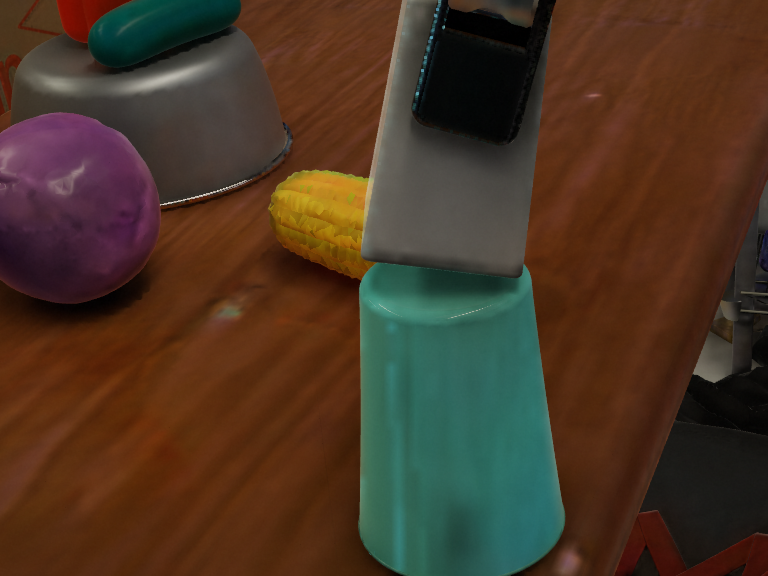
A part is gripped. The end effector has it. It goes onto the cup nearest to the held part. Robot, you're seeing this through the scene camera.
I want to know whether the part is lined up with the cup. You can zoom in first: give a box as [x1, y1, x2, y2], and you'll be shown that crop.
[310, 100, 610, 400]
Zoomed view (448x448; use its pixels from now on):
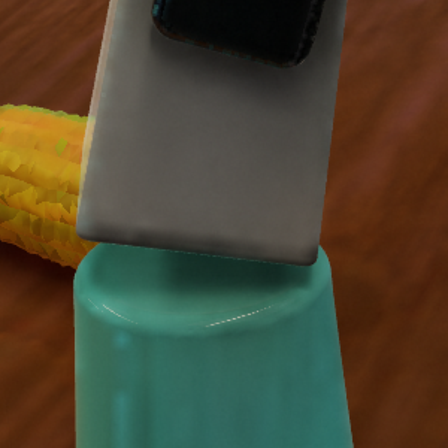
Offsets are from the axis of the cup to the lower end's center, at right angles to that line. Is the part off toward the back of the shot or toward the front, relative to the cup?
Toward the back
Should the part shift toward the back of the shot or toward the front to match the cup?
Toward the front
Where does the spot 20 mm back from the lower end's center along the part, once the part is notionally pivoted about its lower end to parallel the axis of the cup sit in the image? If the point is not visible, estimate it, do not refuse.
[185, 82]
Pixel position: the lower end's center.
[193, 207]
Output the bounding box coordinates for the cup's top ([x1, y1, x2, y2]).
[75, 209, 327, 321]
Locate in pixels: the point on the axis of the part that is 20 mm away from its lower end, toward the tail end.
[212, 82]
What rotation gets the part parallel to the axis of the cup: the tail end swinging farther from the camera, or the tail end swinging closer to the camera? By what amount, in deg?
closer, 1°
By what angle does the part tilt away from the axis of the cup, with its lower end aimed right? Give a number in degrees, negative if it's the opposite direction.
-12
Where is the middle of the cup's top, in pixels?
[200, 262]
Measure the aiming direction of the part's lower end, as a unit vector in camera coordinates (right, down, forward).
[-0.12, 0.89, 0.44]
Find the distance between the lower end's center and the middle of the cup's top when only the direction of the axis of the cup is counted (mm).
6.5 mm
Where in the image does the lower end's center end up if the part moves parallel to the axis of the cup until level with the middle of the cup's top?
[196, 246]
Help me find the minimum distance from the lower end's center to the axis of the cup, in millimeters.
5.6 mm
